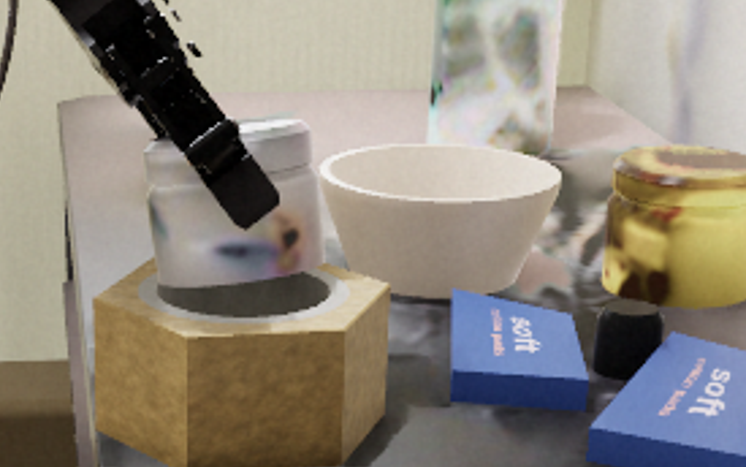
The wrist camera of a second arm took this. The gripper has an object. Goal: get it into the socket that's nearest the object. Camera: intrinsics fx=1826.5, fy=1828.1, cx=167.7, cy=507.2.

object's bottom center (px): [242, 271]
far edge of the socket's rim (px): [243, 264]
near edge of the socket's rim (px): [242, 317]
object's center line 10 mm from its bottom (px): [238, 243]
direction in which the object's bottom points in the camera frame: [0.13, 0.96, 0.25]
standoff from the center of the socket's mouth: 7 mm
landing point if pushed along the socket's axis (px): [242, 289]
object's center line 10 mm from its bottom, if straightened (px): [242, 244]
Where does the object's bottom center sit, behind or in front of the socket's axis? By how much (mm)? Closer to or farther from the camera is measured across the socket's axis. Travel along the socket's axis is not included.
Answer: Unclear from this view: probably between 5 mm in front and 9 mm behind. I'd look again from closer, or from another side.
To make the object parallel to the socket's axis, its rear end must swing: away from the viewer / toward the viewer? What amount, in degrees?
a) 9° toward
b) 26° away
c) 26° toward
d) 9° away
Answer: a
